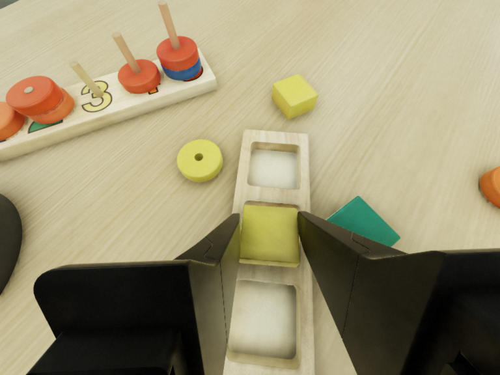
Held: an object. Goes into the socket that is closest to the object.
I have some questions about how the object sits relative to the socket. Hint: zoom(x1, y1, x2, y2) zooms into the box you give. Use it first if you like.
zoom(190, 180, 360, 350)
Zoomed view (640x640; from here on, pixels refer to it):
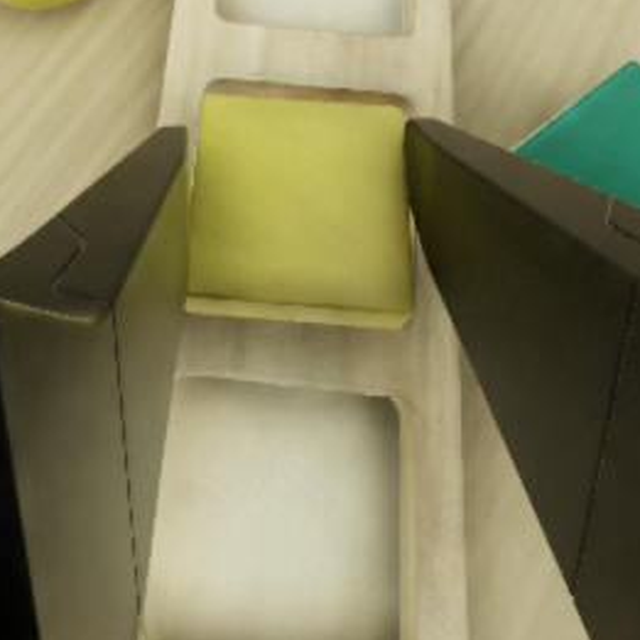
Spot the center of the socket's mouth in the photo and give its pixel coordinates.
[302, 190]
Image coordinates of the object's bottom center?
[294, 217]
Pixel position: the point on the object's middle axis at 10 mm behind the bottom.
[299, 194]
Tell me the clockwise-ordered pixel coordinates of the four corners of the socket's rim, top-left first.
[202, 75], [416, 94], [416, 323], [175, 296]
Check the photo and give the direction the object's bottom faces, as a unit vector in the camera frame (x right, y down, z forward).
[-0.01, 0.56, 0.83]
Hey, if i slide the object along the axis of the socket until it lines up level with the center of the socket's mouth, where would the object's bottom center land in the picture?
[289, 228]
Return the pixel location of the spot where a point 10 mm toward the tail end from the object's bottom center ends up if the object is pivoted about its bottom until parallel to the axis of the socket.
[299, 207]
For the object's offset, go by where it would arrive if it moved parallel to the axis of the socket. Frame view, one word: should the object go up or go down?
up
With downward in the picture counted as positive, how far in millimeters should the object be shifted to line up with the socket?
-6.5 mm
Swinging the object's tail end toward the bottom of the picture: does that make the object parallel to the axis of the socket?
yes
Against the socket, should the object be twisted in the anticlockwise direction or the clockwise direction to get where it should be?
clockwise
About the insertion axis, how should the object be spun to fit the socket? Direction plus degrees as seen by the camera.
CW 2°
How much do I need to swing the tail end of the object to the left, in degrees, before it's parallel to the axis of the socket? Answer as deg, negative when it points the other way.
1
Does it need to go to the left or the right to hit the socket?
right
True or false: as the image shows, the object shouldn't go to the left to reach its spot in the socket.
True
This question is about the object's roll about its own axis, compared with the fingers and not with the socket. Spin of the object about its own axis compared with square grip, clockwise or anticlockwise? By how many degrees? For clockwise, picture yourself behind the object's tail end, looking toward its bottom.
clockwise, 6°
